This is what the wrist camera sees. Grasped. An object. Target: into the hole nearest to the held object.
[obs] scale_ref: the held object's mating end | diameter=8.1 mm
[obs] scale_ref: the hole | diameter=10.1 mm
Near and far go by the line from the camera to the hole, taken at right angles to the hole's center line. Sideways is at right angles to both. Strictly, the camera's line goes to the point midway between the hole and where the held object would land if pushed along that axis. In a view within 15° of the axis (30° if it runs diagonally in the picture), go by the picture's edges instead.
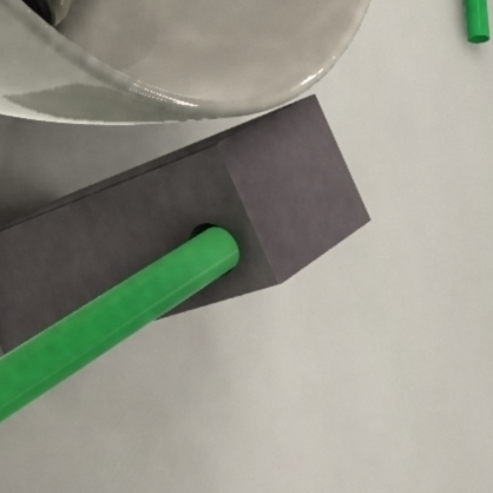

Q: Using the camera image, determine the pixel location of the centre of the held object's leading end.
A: (220, 248)
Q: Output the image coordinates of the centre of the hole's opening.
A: (211, 250)
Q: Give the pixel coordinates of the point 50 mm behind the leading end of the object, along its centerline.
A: (21, 377)
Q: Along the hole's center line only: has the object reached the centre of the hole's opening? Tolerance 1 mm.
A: Yes
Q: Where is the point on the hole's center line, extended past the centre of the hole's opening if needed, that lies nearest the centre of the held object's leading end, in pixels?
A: (210, 251)
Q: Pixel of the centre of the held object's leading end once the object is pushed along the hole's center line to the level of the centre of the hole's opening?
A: (222, 246)
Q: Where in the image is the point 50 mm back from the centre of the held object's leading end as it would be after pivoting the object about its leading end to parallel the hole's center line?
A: (36, 362)
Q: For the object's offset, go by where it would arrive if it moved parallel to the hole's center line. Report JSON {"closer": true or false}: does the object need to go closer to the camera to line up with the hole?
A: {"closer": false}
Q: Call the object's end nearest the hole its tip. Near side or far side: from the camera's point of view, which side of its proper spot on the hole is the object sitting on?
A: Near side
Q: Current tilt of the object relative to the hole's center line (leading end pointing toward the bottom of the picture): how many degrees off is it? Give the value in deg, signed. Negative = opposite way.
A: -1
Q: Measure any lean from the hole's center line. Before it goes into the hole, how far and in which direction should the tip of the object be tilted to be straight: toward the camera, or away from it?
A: 6° away from the camera
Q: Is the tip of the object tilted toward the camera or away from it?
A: toward
